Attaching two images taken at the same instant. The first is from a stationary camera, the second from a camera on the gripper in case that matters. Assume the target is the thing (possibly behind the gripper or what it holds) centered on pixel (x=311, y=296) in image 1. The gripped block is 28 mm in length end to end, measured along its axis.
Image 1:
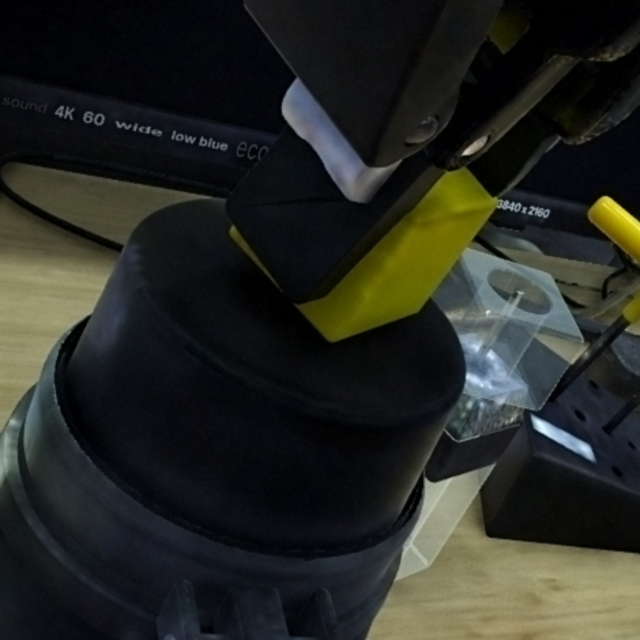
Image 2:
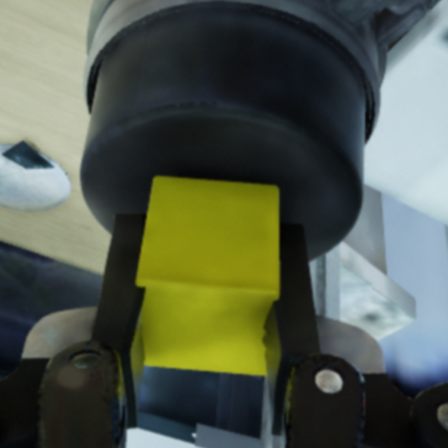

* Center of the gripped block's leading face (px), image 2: (215, 222)

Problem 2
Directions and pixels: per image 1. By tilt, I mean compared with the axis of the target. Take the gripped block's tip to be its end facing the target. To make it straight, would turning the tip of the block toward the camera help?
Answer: Yes
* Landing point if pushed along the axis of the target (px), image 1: (314, 297)
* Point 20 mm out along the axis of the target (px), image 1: (357, 204)
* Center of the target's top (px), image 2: (219, 206)
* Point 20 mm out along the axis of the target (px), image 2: (210, 284)

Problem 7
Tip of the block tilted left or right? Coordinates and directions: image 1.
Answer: Left

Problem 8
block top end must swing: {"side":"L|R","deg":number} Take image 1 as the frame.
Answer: {"side":"L","deg":7}
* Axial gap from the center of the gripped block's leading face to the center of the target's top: 5 mm
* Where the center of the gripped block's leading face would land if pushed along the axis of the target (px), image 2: (217, 204)

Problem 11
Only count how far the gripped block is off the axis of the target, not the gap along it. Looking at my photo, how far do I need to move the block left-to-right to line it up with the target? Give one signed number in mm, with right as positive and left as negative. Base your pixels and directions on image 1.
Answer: -1 mm
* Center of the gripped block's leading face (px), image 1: (325, 275)

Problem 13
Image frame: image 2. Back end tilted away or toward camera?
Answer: toward

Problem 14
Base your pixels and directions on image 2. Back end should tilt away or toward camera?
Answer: away
